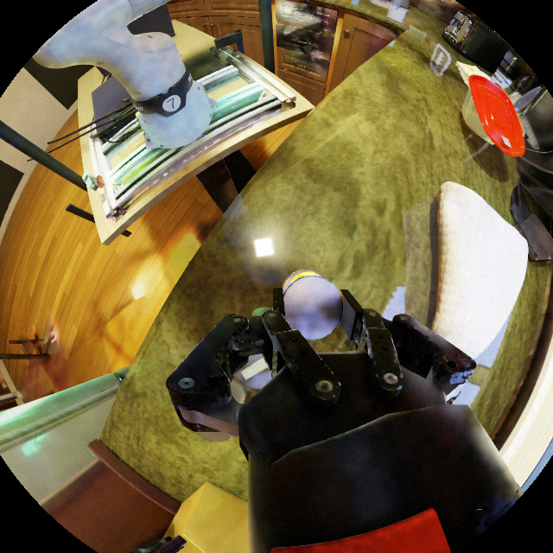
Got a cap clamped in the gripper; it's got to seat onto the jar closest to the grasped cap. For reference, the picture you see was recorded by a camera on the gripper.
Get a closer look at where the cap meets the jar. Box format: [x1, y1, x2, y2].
[230, 230, 350, 350]
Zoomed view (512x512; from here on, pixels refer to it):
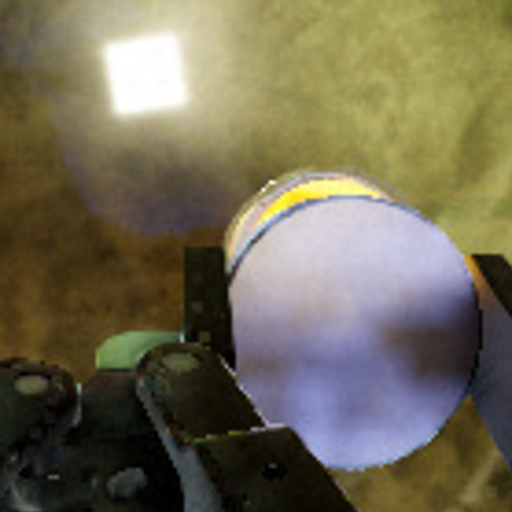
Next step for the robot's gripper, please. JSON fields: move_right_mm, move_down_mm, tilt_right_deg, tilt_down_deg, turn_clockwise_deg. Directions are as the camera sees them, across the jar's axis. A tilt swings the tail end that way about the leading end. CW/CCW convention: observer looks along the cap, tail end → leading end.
{"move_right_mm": 1.9, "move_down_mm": -11.4, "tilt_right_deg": -1, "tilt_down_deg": -1, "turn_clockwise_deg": 0}
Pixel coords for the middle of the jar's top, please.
x=337, y=265
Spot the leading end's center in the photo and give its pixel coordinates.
x=340, y=326
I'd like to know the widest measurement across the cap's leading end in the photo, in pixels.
261 px
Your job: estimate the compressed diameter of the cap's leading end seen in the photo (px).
251 px
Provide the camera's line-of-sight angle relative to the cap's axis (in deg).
8 degrees
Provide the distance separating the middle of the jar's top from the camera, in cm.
19.1 cm
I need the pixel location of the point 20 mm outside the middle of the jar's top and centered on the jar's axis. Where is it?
x=350, y=261
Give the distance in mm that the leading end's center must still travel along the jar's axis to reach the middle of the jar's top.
Unclear when looking along the axis: roughly 4 to 24 mm. A side view would help.
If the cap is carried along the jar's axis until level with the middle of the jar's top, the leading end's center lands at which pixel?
x=328, y=323
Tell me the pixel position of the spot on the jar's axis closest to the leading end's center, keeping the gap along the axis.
x=350, y=261
